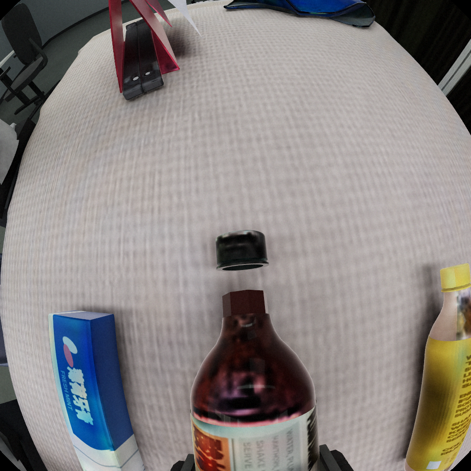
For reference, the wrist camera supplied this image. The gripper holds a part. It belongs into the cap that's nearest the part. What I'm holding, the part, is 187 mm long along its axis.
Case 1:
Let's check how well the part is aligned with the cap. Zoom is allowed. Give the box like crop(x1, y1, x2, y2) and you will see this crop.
crop(170, 200, 400, 430)
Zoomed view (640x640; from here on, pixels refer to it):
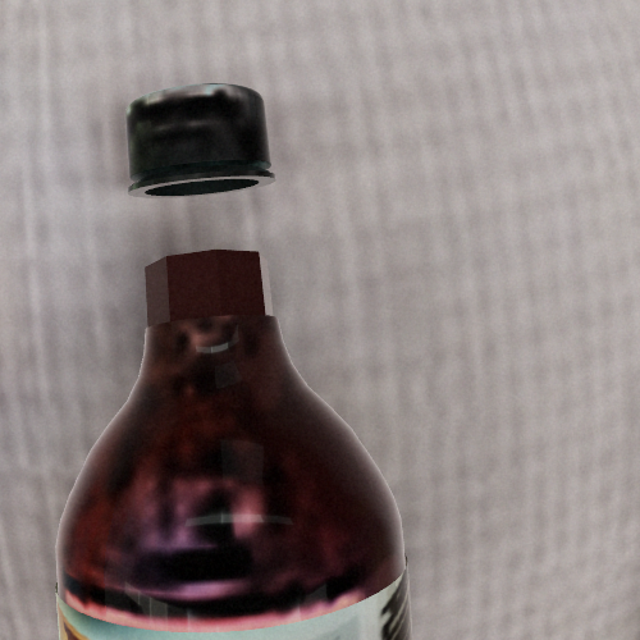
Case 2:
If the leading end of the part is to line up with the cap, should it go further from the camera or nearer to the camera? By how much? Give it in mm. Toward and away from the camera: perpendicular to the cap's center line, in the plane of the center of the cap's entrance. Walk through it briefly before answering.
Leading end at (206, 264), cap at (202, 188)
Gap along the axis ≈ 15.2 mm
Pushed straight in, it lands at (199, 187)
Its miss has a component of 1.0 px nearer to the camera
Scale that way ≈ 0.59 px/mm
Offset = 1.0 / 0.59 = 1.7 mm
So: 1.7 mm further
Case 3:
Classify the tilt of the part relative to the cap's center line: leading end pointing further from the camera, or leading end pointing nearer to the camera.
Further
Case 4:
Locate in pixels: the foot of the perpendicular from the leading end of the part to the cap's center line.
(209, 264)
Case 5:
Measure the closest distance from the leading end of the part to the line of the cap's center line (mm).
1.8
